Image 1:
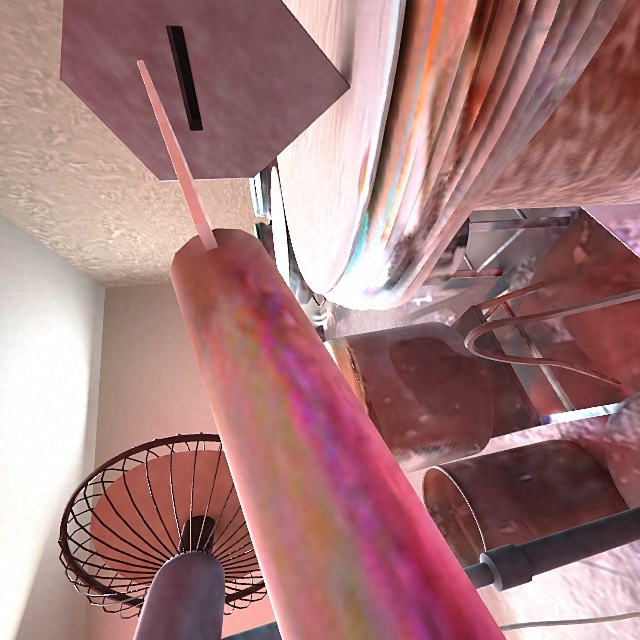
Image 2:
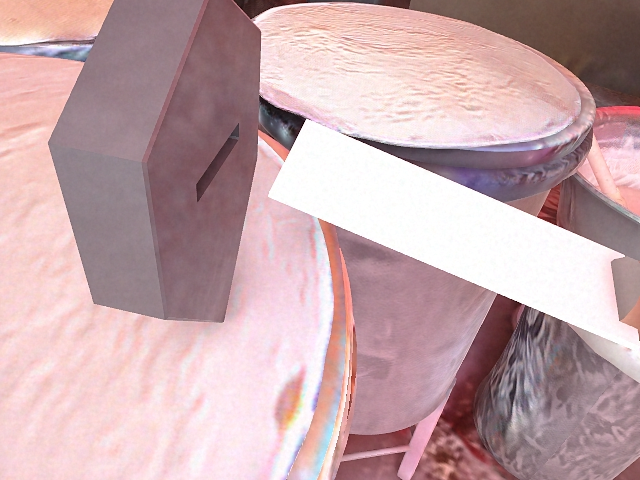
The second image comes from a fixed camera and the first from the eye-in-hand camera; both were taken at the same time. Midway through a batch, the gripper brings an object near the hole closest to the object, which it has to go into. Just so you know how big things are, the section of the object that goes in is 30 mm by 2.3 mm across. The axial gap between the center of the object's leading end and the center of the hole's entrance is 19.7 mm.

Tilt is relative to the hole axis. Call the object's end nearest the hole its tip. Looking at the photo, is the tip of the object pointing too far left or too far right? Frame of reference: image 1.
It's pointing too far left.
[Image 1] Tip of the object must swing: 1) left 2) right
2
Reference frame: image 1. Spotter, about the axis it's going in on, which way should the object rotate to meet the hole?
Clockwise
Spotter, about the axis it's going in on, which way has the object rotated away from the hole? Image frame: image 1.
Counterclockwise
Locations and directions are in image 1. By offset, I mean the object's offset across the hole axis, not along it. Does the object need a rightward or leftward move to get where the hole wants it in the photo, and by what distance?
Rightward, 8.8 mm
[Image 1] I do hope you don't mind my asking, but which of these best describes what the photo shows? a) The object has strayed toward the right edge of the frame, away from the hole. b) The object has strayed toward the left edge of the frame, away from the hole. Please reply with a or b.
b
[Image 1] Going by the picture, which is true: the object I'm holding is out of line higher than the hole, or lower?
lower
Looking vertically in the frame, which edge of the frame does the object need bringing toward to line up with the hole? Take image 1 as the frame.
The top edge
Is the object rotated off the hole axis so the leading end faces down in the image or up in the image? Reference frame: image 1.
Up
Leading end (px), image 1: (162, 112)
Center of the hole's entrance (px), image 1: (186, 83)
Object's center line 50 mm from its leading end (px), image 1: (190, 176)
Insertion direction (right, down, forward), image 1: [-0.22, -0.75, 0.62]
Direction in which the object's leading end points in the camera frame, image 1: [-0.44, -0.72, 0.53]
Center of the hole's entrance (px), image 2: (219, 159)
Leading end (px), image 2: (288, 154)
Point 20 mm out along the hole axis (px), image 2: (291, 174)
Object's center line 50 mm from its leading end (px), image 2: (468, 234)
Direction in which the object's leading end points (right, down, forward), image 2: [-0.92, -0.40, -0.06]
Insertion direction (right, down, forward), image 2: [-0.98, -0.21, 0.07]
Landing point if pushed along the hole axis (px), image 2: (212, 139)
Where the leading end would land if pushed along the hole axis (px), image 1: (167, 97)
